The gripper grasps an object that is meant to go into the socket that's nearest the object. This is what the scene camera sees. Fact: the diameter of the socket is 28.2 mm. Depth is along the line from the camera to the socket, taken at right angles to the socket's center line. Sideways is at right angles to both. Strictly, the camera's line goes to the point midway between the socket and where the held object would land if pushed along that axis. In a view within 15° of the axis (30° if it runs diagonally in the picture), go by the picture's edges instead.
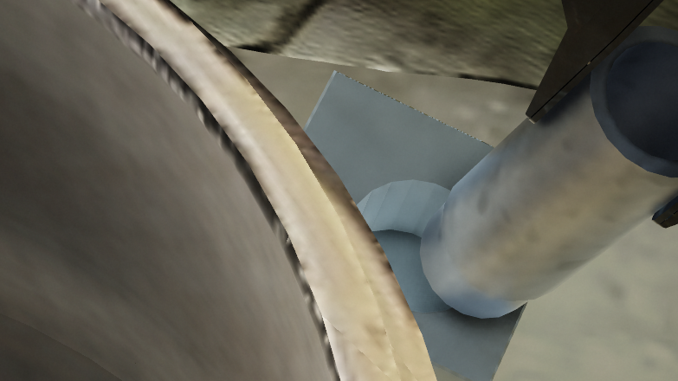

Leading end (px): (478, 258)
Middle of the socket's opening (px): (418, 245)
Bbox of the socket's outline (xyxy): [346, 180, 490, 312]
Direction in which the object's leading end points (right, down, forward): [-0.31, 0.34, 0.89]
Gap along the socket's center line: 0.0037 m
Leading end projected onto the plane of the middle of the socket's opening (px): (473, 267)
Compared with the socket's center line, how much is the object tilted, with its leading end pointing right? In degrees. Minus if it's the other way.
-11
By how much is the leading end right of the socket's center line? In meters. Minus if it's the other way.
0.0113
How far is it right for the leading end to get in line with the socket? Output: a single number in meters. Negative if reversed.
-0.0113
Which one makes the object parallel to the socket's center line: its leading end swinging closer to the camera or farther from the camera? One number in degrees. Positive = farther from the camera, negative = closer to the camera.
-1
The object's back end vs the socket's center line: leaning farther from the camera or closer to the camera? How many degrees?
Closer, 1 degree
